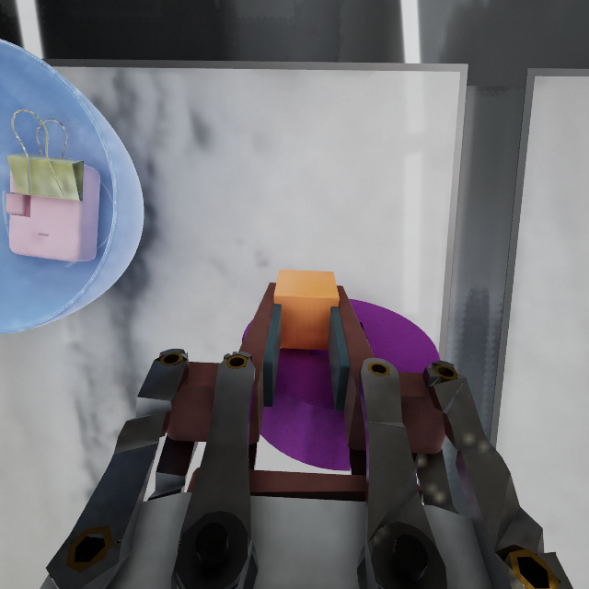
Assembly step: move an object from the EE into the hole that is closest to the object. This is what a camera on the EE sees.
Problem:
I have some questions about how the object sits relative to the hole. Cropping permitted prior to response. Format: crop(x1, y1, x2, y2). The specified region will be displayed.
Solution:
crop(190, 220, 430, 460)
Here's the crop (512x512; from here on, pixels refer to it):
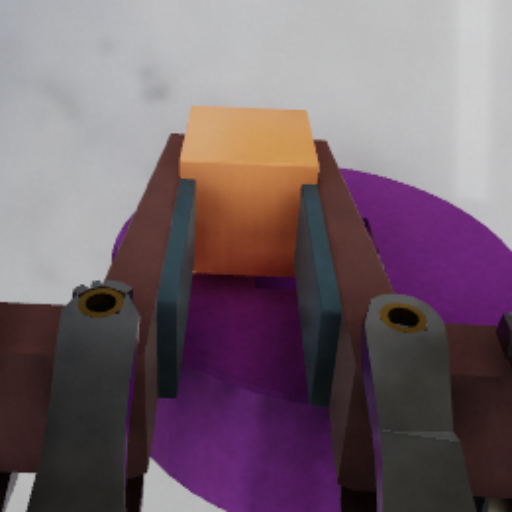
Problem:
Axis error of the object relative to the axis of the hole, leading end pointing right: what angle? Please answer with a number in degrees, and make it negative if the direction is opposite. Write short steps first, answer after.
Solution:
Leading end at (243, 238)
20 mm back along its center line: (247, 162)
If it were straight, that would be at (247, 161)
The difference has a component of 0.1 px left
At about 4.51 px/mm, that's 0.1 / 4.51 = 0.0 mm
Its tail end leans asin(0.0 / 20) = 0° that way
Answer: 0
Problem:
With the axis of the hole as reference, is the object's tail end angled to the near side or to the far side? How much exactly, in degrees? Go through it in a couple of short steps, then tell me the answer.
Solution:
If it were straight, the object would be seen about 58° from end-on
It's seen about 57° from end-on
Its tail end leans 58 - 57 = 1° to the near side, so its leading end points to the far side
Answer: 1° to the near side
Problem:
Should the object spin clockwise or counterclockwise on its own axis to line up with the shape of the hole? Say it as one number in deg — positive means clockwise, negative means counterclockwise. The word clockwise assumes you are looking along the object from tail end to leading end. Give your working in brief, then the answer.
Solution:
Across its leading end, its midline runs from (185, 236) to (302, 241)
Matched to the hole, that would run from (184, 236) to (302, 240)
So it's rolled about 1° clockwise
Answer: -1
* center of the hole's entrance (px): (316, 250)
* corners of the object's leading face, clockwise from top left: (190, 204), (298, 209), (307, 279), (179, 273)
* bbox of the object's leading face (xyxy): [179, 204, 307, 279]
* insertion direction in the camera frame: [-0.03, 0.90, 0.43]
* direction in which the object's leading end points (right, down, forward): [-0.03, 0.90, 0.44]
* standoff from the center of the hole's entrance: 2.1 mm
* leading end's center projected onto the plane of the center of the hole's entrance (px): (243, 246)
